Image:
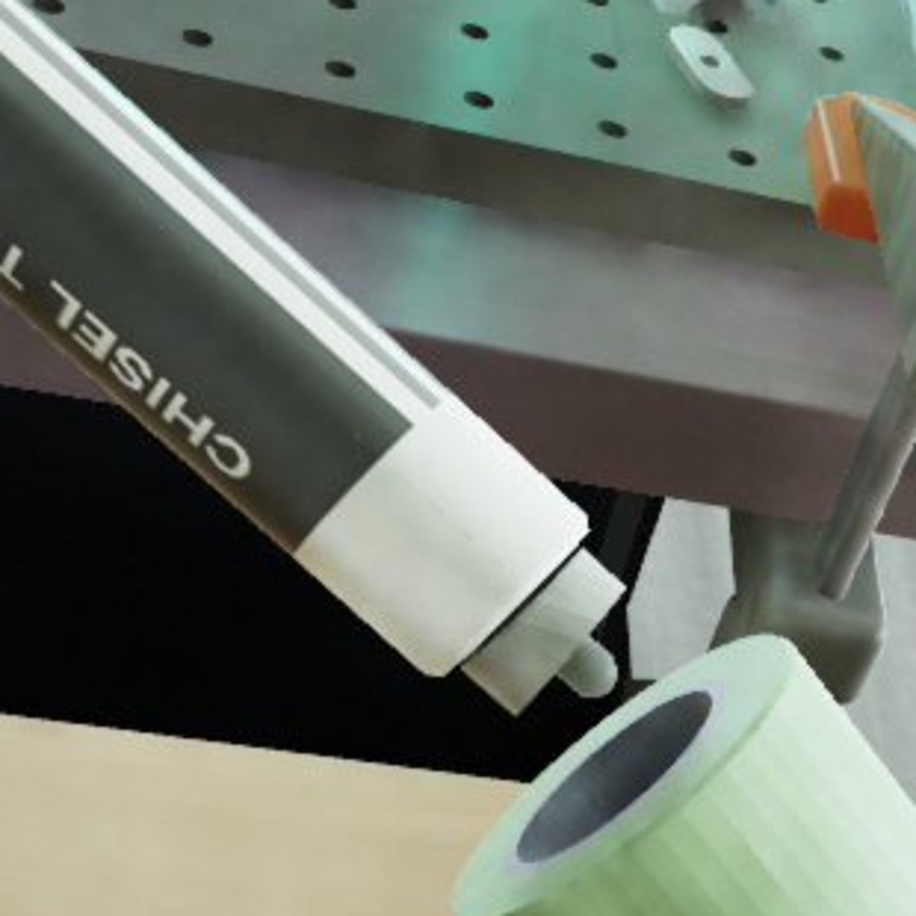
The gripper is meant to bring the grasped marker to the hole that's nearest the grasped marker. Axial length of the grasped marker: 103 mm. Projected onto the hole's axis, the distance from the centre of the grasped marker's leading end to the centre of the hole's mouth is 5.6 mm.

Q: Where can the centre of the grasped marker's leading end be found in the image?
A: x=610, y=689
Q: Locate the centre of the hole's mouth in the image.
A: x=613, y=775
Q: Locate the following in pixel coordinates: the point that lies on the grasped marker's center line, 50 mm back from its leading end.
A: x=105, y=227
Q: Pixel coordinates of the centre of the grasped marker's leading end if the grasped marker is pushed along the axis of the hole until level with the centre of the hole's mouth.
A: x=654, y=744
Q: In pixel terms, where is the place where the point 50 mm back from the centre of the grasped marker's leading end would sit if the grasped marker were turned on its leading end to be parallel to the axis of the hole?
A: x=164, y=132
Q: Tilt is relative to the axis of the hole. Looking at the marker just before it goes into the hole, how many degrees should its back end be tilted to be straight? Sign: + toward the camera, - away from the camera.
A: +9°
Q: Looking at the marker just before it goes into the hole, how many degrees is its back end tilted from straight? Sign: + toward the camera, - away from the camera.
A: -9°
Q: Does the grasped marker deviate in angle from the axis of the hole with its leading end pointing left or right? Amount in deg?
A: Right, 9°
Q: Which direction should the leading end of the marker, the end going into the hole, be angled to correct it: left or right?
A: left
